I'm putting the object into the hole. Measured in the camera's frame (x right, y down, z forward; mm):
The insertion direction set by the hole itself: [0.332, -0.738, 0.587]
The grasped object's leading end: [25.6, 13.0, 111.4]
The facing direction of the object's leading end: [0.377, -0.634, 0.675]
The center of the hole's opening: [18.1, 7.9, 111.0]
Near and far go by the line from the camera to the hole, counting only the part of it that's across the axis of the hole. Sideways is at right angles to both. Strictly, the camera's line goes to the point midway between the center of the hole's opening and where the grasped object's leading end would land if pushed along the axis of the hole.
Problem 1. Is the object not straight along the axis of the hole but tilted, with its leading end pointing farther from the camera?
yes

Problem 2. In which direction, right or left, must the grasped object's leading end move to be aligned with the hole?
left

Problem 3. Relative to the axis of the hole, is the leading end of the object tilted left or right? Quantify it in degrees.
right, 3°

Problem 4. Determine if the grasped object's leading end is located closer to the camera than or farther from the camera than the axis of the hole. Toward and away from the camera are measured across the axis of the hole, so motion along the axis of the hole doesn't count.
farther
